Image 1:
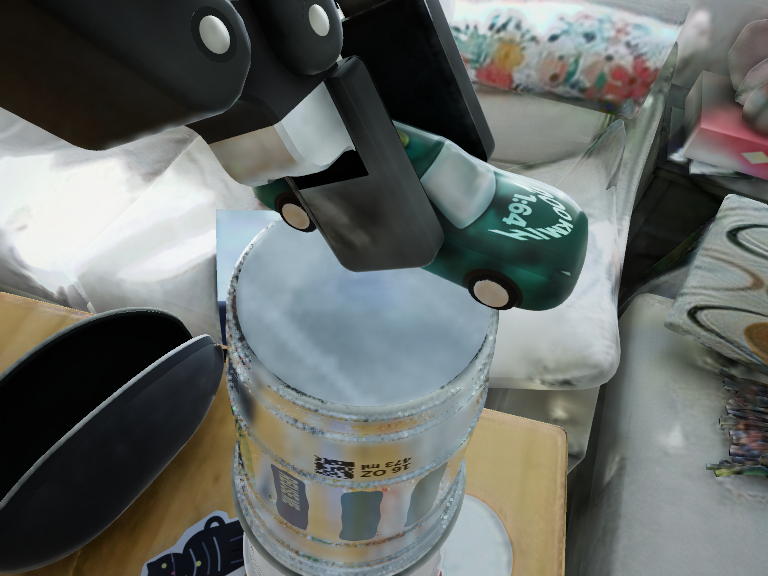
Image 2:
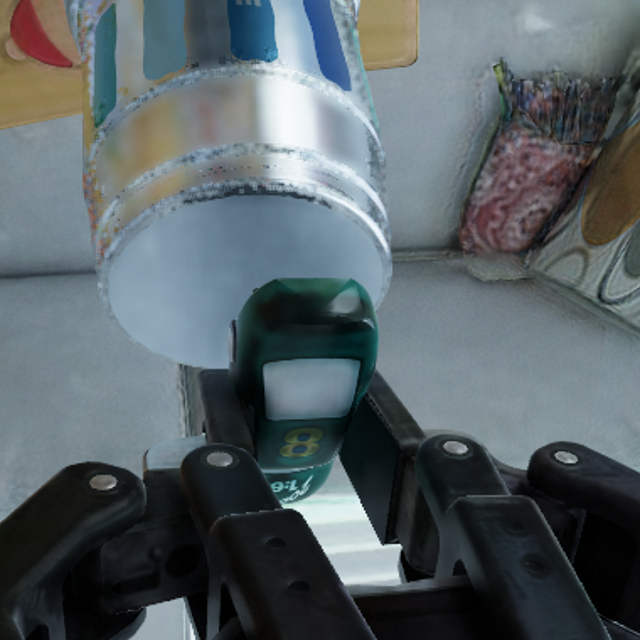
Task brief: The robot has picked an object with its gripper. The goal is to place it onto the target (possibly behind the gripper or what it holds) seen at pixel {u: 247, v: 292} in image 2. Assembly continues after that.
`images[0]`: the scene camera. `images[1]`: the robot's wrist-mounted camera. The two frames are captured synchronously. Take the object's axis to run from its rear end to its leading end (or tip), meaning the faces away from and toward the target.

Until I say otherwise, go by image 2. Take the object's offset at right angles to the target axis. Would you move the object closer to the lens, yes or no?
Yes

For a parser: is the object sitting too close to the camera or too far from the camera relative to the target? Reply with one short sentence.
It is too far from the camera.

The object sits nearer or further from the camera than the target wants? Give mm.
Further, 7.9 mm.

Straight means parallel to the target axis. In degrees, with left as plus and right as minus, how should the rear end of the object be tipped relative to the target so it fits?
+2°

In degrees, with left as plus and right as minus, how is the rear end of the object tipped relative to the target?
-2°

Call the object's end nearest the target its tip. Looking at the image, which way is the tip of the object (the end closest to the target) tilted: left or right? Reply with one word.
left

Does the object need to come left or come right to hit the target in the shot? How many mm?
Left, 5.3 mm

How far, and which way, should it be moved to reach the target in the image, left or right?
5.3 mm left

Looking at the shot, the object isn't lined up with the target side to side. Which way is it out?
Right
